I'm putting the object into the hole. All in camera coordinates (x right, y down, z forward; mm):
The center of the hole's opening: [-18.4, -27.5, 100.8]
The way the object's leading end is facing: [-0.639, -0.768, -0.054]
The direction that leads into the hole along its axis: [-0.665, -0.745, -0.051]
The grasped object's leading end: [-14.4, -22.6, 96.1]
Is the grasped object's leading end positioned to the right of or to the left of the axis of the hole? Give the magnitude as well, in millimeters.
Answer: 0 mm
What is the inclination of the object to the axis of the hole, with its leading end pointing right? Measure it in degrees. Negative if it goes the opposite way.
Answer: 2
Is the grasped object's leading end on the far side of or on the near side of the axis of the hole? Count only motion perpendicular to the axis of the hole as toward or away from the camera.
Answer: near side
